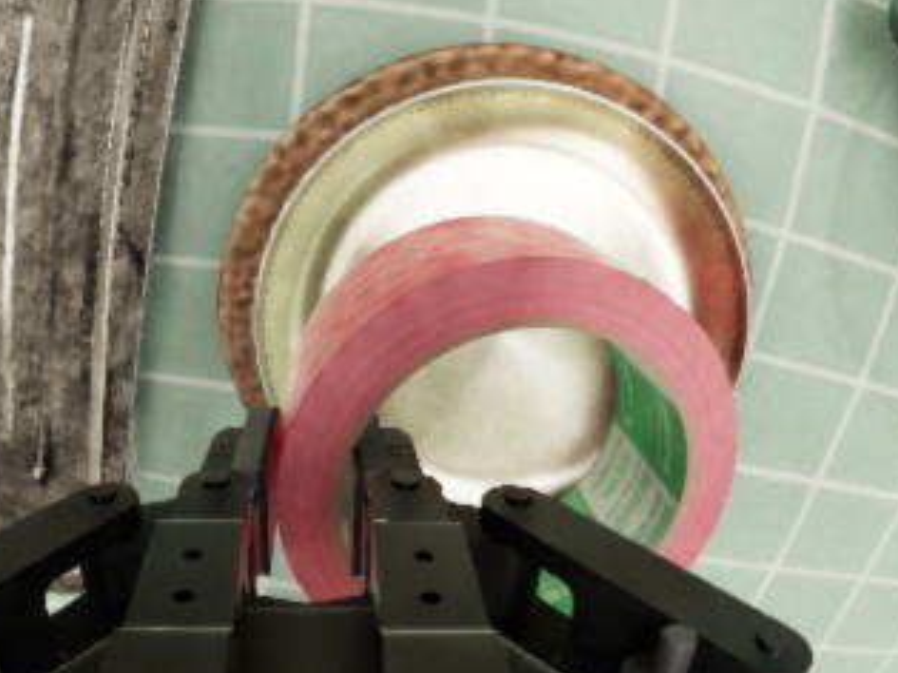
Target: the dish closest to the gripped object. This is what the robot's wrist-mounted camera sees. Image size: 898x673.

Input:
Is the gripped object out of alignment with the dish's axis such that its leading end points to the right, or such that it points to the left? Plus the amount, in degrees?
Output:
left, 9°
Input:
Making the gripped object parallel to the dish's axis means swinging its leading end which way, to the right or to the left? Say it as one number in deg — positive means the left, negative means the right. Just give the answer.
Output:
-9
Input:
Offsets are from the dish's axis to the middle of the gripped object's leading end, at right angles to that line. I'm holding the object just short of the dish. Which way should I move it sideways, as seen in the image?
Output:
Right.
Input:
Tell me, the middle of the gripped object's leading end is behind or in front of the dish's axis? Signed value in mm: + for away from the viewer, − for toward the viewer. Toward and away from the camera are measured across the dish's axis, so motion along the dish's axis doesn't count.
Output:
11.5
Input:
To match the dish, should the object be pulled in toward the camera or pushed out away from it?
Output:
Pulled in
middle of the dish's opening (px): (511, 347)
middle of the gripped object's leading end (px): (481, 412)
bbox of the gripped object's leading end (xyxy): [286, 214, 657, 567]
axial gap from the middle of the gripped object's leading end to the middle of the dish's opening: 10.6 mm
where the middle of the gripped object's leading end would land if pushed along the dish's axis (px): (479, 394)
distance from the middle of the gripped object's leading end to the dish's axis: 16.0 mm
